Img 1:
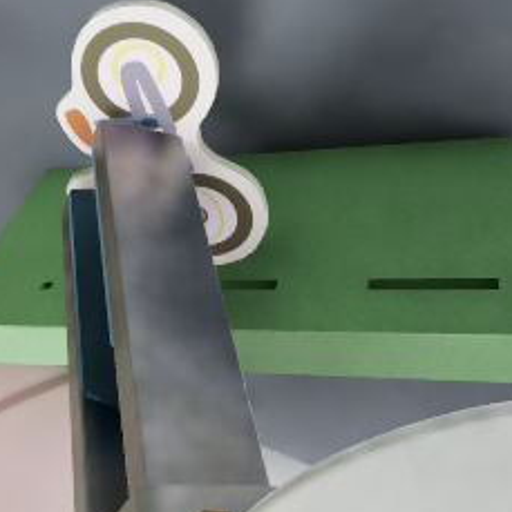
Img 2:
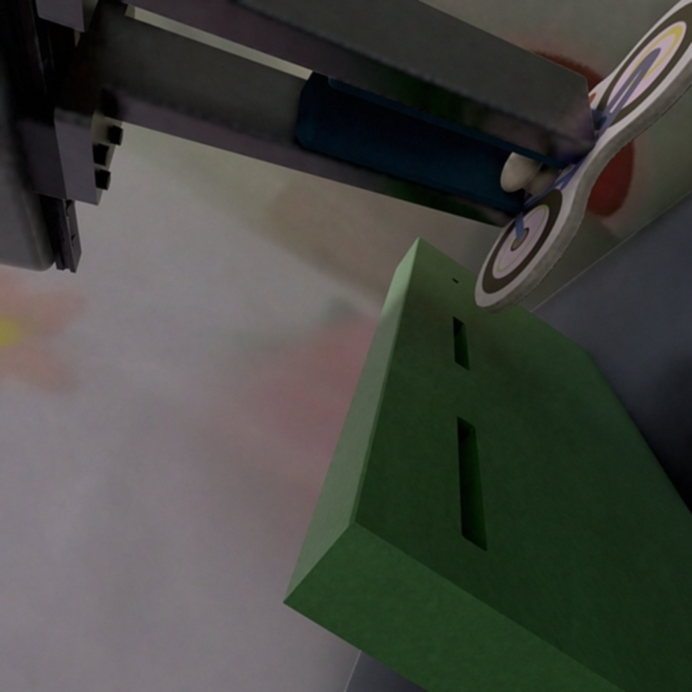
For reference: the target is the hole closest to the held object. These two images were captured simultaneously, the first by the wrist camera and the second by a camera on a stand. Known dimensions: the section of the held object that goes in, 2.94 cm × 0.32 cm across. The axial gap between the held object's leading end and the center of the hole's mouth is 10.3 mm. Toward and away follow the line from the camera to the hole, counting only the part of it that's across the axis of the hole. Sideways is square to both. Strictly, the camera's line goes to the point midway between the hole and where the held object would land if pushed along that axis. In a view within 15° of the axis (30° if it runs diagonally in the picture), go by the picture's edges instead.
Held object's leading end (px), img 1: [220, 260]
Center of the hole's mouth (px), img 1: [221, 284]
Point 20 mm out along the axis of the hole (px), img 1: [203, 226]
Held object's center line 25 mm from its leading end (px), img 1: [194, 181]
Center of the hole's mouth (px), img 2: [460, 340]
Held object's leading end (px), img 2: [480, 306]
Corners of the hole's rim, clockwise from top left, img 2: [452, 315], [465, 324], [469, 371], [454, 361]
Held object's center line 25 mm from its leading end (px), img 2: [554, 210]
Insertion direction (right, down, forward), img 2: [-0.52, 0.75, 0.40]
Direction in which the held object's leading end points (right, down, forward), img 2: [-0.51, 0.76, 0.39]
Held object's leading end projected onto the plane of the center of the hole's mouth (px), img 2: [453, 340]
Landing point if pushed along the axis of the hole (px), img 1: [229, 290]
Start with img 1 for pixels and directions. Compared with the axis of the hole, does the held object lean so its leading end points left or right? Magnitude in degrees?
Right, 1 deg
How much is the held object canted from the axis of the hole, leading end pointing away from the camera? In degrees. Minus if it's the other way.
0
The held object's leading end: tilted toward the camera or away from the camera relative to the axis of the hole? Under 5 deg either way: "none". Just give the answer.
none
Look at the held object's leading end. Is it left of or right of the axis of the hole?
Right
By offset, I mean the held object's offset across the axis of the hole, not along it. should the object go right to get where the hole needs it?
no
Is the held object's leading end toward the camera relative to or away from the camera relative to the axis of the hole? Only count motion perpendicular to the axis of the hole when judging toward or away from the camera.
Toward
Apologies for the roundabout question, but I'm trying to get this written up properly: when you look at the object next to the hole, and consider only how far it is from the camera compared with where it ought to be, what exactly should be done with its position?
Move it farther from the camera
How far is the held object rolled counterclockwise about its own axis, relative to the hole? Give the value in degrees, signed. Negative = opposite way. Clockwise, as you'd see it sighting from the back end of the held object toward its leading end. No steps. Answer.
6
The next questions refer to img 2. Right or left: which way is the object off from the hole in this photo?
It's off to the left.
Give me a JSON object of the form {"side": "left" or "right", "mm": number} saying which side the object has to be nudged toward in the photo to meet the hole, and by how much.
{"side": "right", "mm": 1.4}
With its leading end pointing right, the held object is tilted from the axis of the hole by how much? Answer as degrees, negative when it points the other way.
1
